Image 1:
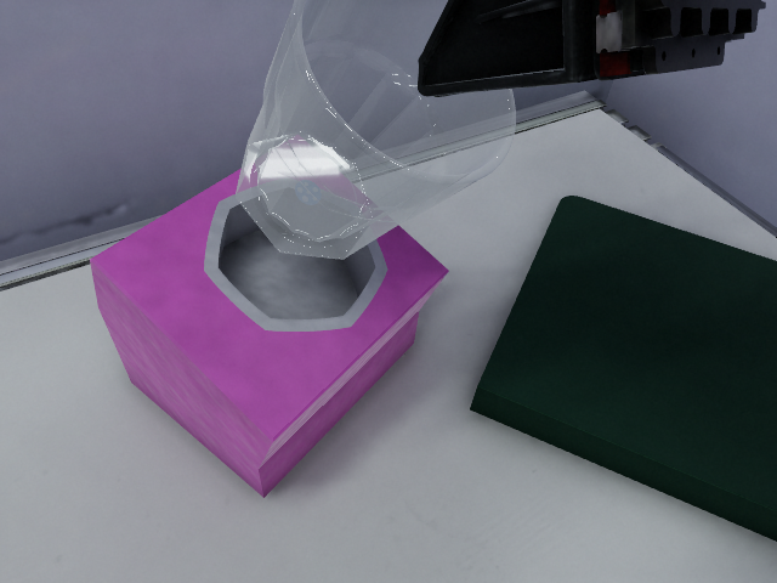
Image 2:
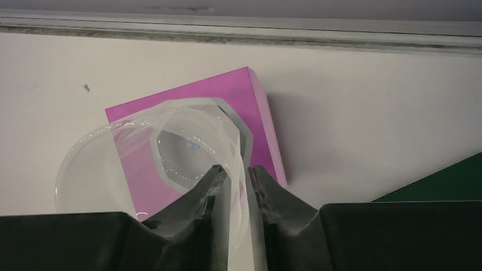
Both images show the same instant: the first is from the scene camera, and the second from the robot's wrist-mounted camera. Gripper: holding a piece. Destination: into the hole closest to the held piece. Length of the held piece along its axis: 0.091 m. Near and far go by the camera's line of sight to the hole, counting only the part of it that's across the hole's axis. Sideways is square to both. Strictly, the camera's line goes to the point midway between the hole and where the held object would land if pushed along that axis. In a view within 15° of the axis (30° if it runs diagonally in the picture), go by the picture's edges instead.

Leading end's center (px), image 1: (307, 193)
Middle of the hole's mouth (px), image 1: (298, 252)
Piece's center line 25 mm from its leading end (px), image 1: (330, 165)
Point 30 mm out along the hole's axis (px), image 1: (311, 214)
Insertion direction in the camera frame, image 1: [-0.31, 0.48, 0.82]
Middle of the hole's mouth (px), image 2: (200, 148)
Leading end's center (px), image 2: (193, 140)
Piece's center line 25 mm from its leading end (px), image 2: (185, 154)
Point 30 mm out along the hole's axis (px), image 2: (188, 155)
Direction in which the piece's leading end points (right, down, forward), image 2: [0.06, -0.33, 0.94]
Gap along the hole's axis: 29.8 mm
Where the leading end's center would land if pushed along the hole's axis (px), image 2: (205, 135)
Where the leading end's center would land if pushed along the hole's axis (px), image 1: (294, 231)

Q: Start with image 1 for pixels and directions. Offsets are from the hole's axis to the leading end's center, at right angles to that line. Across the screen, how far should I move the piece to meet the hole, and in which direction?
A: 4.5 mm to the right

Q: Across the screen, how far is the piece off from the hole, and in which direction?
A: 4.5 mm to the left

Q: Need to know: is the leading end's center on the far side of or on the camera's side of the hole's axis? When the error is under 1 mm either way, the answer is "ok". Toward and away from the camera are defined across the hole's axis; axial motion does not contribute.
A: Far side

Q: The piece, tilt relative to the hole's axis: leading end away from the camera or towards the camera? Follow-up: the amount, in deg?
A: 5 degrees away

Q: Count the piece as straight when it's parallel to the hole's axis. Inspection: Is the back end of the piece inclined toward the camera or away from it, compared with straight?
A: The back end is inclined 5° toward the camera.

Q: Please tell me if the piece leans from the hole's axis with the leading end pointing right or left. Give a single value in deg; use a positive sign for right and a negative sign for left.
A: -13

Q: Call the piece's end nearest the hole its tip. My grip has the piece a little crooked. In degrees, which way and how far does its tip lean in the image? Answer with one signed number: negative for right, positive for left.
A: 13°
